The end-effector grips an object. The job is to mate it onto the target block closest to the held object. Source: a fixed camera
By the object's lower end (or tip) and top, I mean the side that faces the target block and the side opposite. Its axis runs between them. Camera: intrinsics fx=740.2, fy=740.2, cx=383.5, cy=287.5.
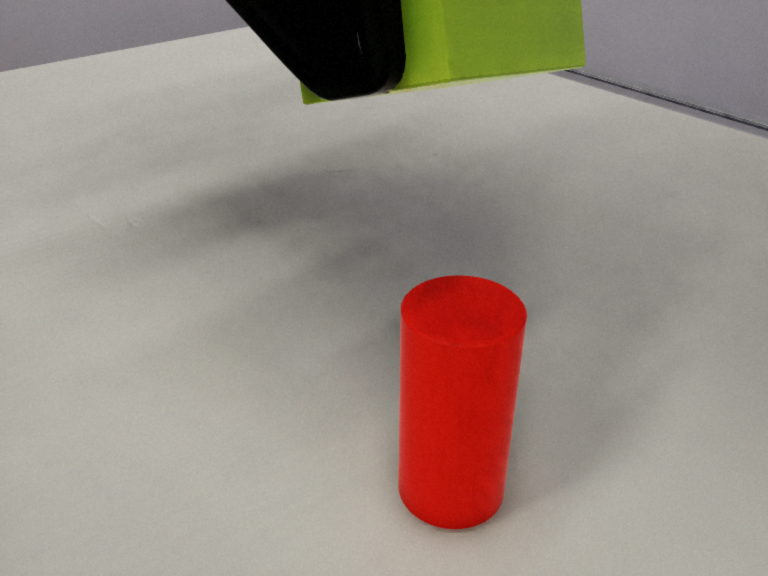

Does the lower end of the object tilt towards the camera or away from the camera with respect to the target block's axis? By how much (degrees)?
18.3° towards

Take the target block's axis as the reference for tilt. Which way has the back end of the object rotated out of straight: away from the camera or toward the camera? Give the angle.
Away from the camera, 18.3°

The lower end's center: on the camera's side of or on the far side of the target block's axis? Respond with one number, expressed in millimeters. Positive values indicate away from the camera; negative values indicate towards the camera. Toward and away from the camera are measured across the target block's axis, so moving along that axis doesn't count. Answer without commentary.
2

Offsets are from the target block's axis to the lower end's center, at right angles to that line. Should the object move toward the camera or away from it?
toward

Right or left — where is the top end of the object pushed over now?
It is pushed over to the left.

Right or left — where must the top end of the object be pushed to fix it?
It must be pushed to the right.

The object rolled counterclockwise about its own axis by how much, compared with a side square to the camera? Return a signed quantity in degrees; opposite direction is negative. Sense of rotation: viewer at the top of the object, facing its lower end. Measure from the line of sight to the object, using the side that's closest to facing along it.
-29.0
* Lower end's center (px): (458, 84)
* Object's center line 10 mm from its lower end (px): (451, 20)
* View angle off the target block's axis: 55.6°
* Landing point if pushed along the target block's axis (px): (446, 301)
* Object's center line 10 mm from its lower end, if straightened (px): (462, 21)
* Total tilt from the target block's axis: 20.8°
